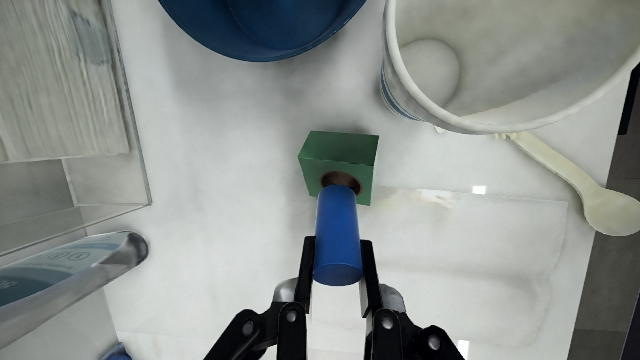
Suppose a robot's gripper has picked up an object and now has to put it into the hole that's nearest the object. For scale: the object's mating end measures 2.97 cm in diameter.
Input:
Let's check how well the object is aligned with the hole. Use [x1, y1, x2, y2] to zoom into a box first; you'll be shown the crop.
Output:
[260, 120, 450, 310]
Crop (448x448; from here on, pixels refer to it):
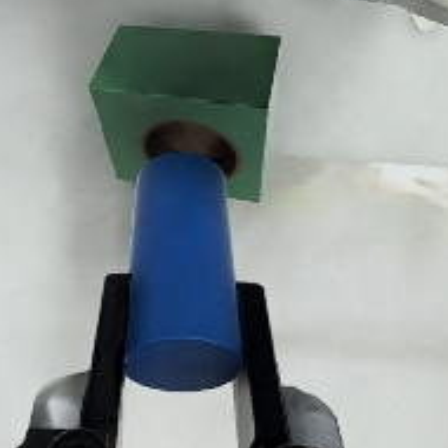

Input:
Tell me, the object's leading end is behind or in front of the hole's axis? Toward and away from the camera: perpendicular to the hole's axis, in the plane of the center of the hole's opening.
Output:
In front

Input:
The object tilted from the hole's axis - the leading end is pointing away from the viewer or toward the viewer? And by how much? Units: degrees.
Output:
Away, 12°

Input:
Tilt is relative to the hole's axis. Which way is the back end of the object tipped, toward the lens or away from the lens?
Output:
Toward the lens

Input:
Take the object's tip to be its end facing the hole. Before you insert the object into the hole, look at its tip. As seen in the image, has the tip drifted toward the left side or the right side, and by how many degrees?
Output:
The left side, 12 degrees

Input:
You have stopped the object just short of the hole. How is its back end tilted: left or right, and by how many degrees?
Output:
Right, 12°

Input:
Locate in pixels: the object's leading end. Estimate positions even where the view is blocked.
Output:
x=180, y=183

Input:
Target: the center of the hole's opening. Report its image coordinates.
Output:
x=189, y=155

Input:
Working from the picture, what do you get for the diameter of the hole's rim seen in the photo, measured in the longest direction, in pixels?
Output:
94 px

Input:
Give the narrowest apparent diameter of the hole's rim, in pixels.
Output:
55 px

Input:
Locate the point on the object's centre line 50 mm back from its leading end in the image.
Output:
x=181, y=326

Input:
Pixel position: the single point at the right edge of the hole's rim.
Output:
x=235, y=168

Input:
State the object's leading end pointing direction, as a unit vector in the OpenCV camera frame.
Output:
[0.05, -0.66, 0.75]

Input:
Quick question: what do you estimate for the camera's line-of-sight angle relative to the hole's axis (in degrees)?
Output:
54°

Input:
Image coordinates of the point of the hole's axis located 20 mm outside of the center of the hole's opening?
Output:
x=176, y=201

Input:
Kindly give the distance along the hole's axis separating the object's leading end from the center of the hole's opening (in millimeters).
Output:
15.0 mm

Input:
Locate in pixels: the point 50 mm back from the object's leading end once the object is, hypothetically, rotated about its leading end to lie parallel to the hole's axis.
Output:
x=136, y=332
